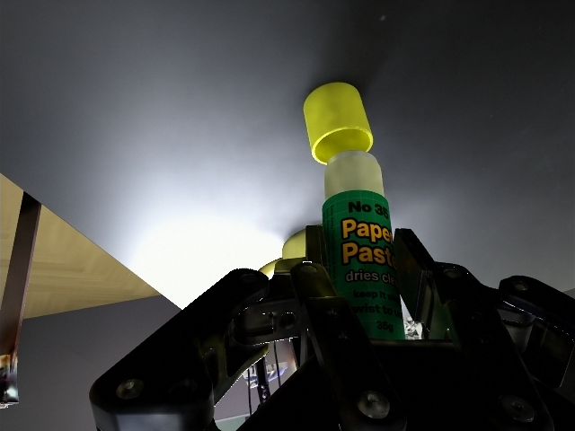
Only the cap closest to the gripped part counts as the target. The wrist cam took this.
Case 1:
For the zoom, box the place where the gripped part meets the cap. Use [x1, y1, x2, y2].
[180, 60, 500, 380]
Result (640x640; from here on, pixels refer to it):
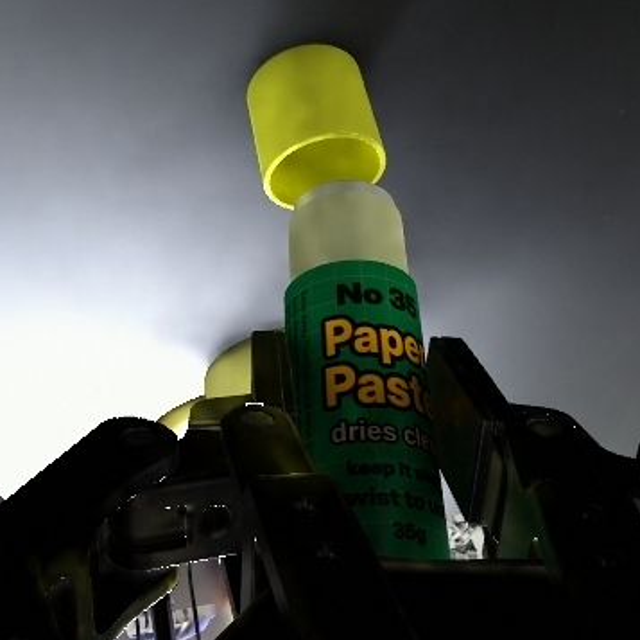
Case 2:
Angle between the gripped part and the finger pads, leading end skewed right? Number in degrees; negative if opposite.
0
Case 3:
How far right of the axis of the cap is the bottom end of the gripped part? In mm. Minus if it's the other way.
2.1
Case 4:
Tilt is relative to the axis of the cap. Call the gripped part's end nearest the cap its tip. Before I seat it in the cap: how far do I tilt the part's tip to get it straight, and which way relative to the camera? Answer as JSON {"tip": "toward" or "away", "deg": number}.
{"tip": "toward", "deg": 6}
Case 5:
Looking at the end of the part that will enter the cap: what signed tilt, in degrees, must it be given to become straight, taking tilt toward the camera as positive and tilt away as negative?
6°
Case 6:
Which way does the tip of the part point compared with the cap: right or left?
Right
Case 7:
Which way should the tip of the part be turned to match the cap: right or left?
Left
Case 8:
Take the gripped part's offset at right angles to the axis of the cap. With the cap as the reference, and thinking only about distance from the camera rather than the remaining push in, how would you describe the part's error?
Further from the camera than the target
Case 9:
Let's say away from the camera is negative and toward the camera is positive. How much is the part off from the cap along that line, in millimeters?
-3.2 mm
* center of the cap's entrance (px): (324, 174)
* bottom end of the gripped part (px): (343, 211)
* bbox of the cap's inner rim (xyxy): [269, 137, 381, 207]
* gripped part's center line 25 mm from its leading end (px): (349, 298)
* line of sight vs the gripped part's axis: 52°
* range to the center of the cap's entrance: 19.7 cm
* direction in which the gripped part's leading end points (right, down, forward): [0.03, -0.86, 0.52]
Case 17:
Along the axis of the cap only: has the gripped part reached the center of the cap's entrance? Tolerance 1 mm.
no
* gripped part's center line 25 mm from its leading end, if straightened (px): (366, 301)
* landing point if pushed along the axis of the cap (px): (335, 179)
